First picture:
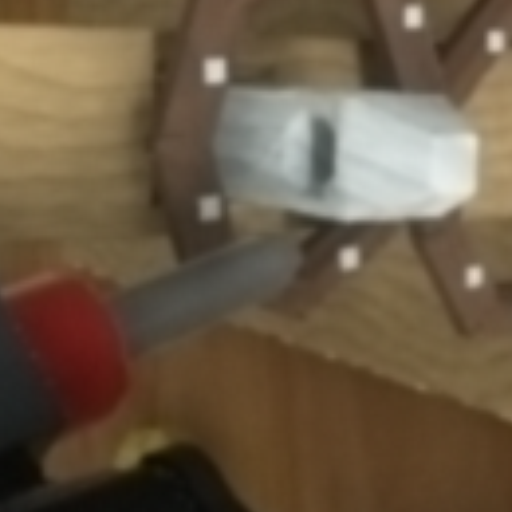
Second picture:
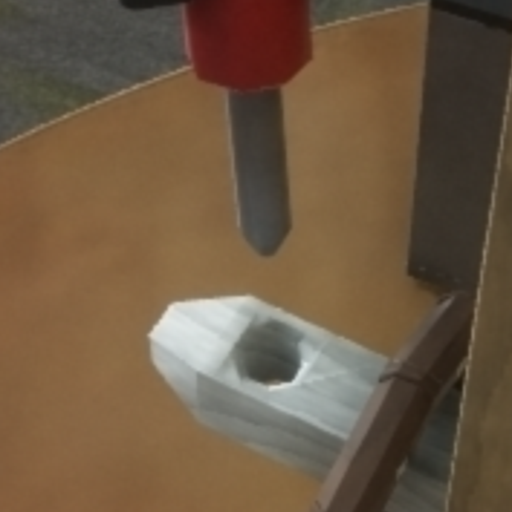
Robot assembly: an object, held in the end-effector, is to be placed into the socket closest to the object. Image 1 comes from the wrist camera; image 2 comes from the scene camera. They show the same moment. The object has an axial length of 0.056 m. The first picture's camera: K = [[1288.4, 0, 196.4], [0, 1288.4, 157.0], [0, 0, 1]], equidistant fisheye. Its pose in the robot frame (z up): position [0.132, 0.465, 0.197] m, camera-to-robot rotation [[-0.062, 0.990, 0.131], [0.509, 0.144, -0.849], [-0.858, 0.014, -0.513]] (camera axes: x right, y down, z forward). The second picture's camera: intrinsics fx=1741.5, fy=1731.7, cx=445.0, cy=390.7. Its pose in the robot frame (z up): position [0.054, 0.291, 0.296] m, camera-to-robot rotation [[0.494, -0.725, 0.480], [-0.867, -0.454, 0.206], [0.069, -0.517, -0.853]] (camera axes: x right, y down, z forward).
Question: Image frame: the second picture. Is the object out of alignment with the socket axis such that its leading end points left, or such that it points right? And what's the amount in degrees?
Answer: 3 deg right

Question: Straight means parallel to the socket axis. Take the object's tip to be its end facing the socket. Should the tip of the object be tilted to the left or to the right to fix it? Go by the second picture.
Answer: The tip should be tilted to the left.

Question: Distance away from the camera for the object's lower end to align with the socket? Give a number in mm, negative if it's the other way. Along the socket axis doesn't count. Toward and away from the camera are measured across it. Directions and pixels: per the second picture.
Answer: -11

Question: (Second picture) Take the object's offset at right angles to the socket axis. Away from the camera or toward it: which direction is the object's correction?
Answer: Toward the camera.

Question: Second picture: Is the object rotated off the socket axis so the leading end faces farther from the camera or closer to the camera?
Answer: closer

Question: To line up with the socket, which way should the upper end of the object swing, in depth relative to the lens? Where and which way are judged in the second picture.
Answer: Toward the lens

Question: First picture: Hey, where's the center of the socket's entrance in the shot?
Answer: (309, 152)

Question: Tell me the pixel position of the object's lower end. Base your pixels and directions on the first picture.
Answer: (294, 253)

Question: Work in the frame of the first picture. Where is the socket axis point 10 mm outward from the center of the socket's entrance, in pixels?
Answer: (229, 153)

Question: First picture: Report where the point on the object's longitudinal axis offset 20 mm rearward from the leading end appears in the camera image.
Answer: (143, 318)

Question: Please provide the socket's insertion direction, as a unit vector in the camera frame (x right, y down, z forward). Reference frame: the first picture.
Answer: [0.86, -0.01, 0.51]

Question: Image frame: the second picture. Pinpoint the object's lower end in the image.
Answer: (267, 252)

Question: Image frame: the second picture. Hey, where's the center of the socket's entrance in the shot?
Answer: (272, 355)

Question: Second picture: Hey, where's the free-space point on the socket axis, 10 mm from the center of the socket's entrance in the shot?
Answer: (271, 310)

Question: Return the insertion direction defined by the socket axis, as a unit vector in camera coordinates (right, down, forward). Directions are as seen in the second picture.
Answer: [-0.07, 0.52, 0.85]

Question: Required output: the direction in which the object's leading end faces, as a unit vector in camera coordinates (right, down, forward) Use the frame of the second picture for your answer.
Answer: [0.00, 0.74, 0.68]

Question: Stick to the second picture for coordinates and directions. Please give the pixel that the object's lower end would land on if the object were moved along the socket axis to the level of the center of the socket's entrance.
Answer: (268, 278)

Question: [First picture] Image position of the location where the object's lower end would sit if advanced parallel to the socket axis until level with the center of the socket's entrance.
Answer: (339, 250)
